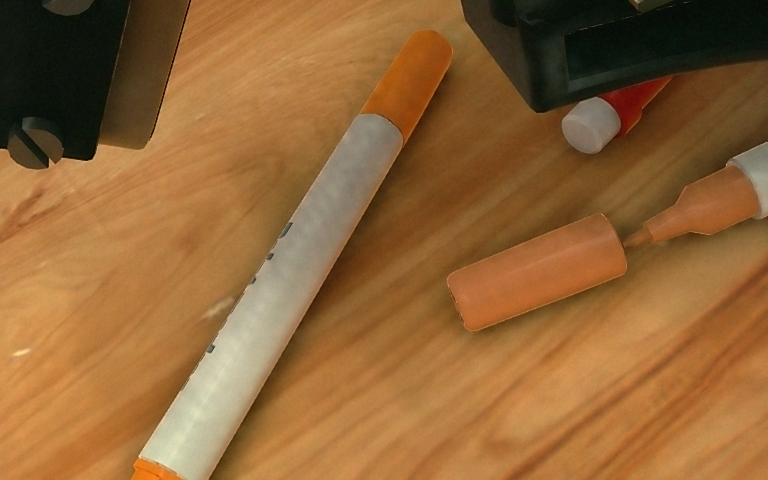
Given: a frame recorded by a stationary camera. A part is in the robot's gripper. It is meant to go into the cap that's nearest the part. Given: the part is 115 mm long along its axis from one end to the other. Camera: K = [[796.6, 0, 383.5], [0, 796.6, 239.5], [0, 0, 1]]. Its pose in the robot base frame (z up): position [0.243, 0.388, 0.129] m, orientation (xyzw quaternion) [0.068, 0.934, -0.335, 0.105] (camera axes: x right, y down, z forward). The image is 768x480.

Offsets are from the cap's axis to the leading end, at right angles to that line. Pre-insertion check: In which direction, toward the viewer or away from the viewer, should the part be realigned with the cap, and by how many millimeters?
Toward the viewer, 1.9 mm
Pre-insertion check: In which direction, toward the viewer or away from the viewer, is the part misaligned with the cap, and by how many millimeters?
Away from the viewer, 1.9 mm
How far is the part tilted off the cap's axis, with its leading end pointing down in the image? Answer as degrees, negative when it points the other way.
3.3
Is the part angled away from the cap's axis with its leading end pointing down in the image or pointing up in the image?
Down
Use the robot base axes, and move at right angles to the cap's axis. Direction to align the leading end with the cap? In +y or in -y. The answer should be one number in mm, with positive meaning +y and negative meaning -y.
0.2
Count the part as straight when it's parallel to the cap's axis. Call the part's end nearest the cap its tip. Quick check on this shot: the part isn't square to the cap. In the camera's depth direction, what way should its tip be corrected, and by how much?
Toward the camera, 5.1°
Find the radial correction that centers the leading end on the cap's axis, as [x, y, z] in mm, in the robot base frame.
[0.0, 0.2, 2.2]
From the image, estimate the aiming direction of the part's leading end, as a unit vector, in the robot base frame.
[0.97, 0.23, -0.10]
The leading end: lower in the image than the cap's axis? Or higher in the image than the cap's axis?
Lower
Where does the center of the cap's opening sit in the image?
[611, 243]
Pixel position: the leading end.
[623, 245]
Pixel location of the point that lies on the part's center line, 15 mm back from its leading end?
[697, 210]
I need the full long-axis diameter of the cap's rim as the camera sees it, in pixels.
59
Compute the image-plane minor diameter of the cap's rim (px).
15
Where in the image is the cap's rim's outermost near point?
[619, 240]
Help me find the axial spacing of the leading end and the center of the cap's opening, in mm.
2.4
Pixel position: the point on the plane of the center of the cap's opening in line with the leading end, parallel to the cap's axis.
[611, 249]
